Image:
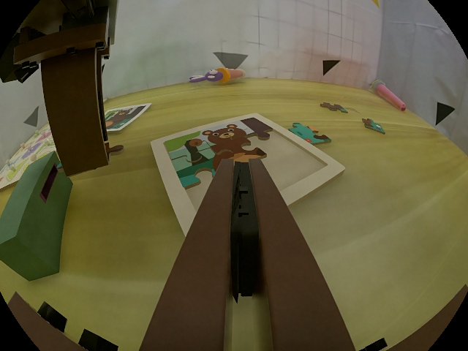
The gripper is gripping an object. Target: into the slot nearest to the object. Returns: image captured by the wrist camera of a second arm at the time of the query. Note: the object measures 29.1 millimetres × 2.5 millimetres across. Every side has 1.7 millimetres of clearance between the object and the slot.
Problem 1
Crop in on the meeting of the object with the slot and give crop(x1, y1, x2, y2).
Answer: crop(0, 110, 130, 240)
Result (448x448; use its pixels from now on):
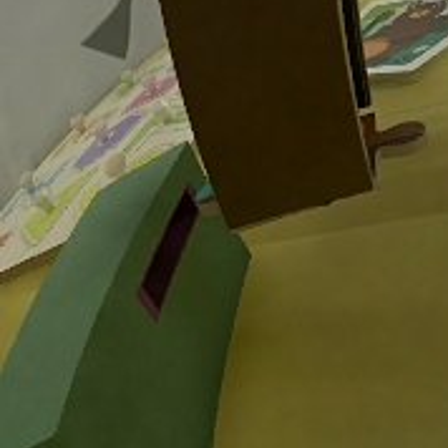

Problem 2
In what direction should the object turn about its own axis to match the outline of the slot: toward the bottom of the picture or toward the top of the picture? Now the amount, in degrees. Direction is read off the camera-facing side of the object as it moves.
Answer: 0°

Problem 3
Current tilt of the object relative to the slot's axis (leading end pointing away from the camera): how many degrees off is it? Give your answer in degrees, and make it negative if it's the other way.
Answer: -8

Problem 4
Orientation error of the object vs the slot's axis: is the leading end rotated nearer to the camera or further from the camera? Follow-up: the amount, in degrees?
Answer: Nearer, 8°

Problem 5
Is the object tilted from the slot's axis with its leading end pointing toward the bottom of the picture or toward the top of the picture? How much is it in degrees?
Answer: Up, 6°

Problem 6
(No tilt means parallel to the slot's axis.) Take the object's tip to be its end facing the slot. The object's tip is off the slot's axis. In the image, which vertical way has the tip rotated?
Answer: Up

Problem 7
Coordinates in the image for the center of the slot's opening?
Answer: (172, 244)

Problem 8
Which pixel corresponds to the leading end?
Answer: (198, 202)

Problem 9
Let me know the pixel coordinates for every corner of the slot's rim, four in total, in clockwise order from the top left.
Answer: (186, 189), (198, 211), (159, 310), (141, 286)

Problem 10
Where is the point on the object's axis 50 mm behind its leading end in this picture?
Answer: (427, 133)

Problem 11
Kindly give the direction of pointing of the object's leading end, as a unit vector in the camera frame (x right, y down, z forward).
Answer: [-0.81, 0.26, -0.52]

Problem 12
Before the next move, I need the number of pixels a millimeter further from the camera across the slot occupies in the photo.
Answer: 2.5

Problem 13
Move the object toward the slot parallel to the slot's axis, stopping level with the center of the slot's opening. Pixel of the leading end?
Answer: (161, 221)

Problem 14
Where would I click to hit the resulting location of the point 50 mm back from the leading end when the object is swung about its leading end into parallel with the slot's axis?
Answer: (417, 105)

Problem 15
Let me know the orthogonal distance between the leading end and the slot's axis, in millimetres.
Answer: 5.1 mm
